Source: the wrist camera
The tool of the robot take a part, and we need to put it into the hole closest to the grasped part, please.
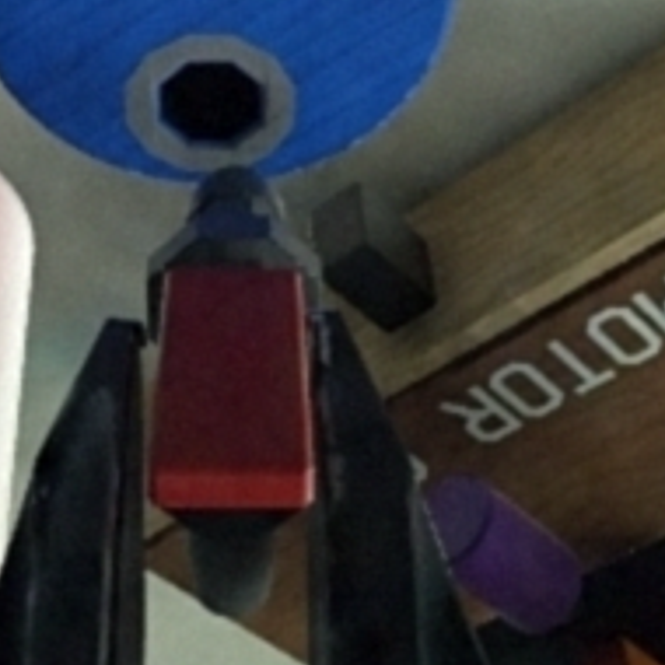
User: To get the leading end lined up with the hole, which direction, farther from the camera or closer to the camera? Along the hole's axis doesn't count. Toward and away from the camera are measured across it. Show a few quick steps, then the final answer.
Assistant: Leading end at (235, 197), hole at (210, 106)
Gap along the axis ≈ 11.5 mm
Pushed straight in, it lands at (235, 140)
Its miss has a component of 33.6 px farther from the camera
Scale that way ≈ 6.04 px/mm
Offset = 33.6 / 6.04 = 5.6 mm
So: Closer
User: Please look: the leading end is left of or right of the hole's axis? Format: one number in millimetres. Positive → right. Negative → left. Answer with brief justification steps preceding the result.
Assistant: Leading end at (235, 197), hole at (210, 106)
Gap along the axis ≈ 11.5 mm
Pushed straight in, it lands at (235, 140)
Its miss has a component of 25.1 px right
Scale that way ≈ 7.62 px/mm
Offset = 25.1 / 7.62 = 3.3 mm
So: 3.3
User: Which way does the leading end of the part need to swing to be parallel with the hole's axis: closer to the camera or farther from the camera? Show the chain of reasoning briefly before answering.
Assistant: If it were straight, the part would be seen about 41° from end-on
It's seen about 31° from end-on
Its rear end leans 41 - 31 = 10° closer to the camera, so its leading end points farther from the camera
So: Closer
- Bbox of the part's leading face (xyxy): [194, 161, 276, 232]
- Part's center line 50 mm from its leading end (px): (231, 484)
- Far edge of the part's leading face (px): (235, 232)
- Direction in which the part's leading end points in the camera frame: [0.00, -0.45, 0.89]
